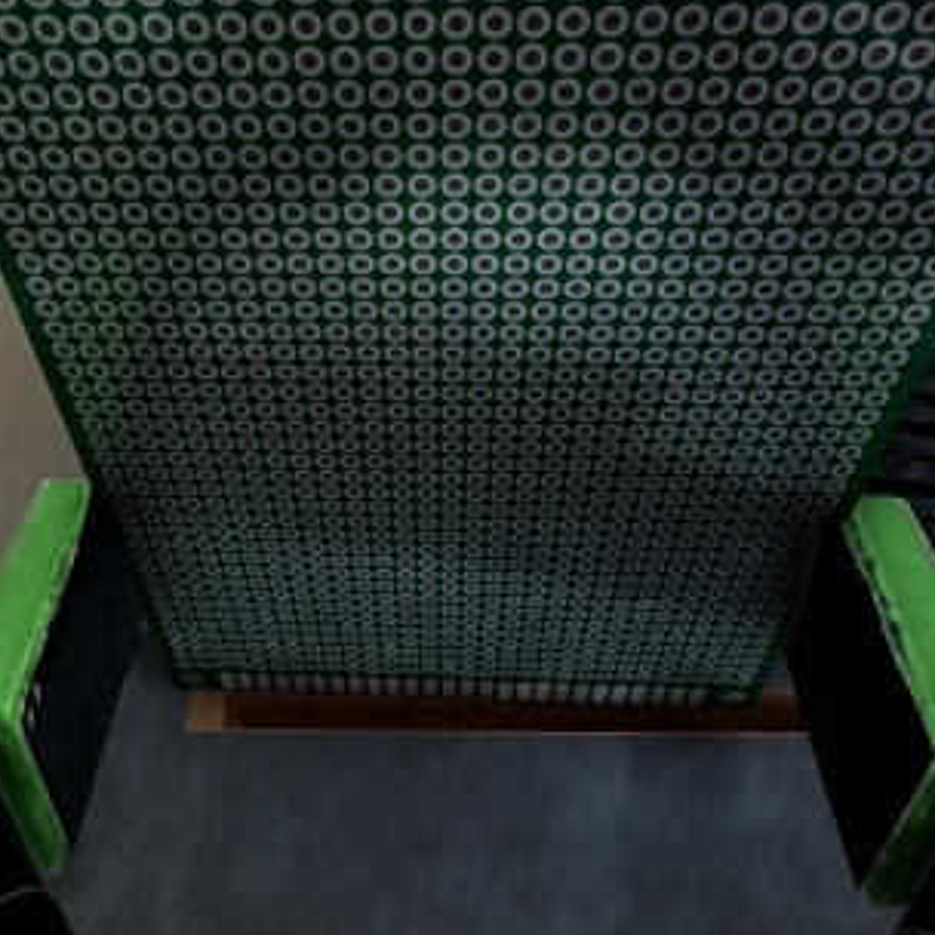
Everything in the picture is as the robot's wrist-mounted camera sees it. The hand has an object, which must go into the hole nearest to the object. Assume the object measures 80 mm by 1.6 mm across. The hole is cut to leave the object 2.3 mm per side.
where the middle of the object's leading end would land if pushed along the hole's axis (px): (458, 698)
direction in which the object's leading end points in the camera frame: [0.05, 0.54, 0.84]
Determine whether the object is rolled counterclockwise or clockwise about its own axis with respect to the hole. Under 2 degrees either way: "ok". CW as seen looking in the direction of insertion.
ok
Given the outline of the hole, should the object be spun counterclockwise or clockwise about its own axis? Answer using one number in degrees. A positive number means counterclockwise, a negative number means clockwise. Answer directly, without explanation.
1
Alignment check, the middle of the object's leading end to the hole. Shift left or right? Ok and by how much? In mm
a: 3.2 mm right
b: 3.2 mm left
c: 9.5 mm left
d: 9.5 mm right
d
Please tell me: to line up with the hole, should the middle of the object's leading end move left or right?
right
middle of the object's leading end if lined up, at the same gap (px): (526, 706)
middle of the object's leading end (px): (458, 693)
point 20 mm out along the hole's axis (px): (534, 637)
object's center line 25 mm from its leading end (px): (461, 596)
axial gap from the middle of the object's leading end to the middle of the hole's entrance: 1.5 mm
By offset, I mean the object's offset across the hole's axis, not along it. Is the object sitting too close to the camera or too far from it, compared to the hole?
Too far
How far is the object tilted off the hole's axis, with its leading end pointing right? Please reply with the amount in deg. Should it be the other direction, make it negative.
-1
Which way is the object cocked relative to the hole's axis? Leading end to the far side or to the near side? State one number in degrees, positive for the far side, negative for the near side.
0
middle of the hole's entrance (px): (526, 711)
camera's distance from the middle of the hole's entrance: 15.9 cm
